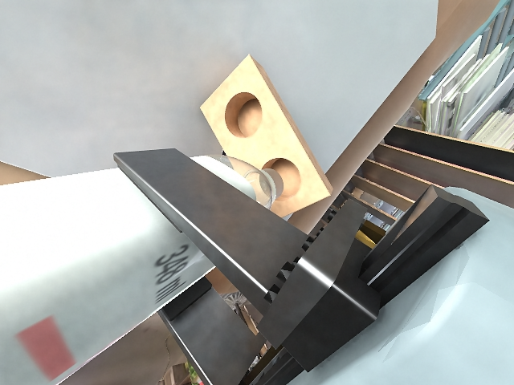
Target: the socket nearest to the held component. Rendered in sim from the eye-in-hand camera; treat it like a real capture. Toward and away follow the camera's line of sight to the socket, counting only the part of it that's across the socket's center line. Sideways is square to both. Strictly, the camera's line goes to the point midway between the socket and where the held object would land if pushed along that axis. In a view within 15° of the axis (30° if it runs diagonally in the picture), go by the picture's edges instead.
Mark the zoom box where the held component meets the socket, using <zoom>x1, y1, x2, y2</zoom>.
<zoom>90, 80, 340, 330</zoom>
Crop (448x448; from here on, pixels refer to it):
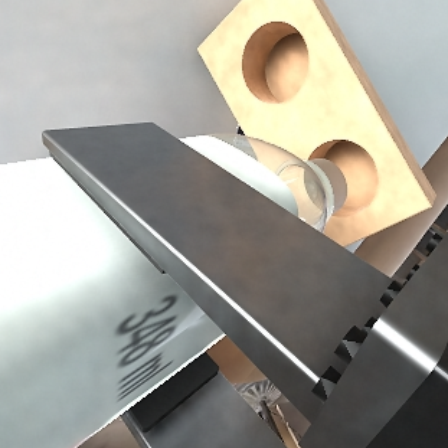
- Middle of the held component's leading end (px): [321, 186]
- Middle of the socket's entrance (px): [339, 179]
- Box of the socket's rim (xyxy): [303, 139, 378, 217]
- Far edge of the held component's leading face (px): [301, 196]
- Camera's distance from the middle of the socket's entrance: 19.3 cm
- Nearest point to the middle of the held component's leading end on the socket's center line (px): [335, 180]
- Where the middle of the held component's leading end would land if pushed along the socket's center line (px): [325, 185]
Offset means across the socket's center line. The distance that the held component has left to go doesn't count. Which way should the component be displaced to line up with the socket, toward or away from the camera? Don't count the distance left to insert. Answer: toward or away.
toward
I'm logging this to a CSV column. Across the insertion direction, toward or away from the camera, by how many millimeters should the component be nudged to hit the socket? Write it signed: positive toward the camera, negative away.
9
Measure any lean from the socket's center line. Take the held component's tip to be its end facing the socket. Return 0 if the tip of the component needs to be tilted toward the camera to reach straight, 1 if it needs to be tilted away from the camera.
1
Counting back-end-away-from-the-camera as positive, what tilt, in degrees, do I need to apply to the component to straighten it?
-11.2 degrees
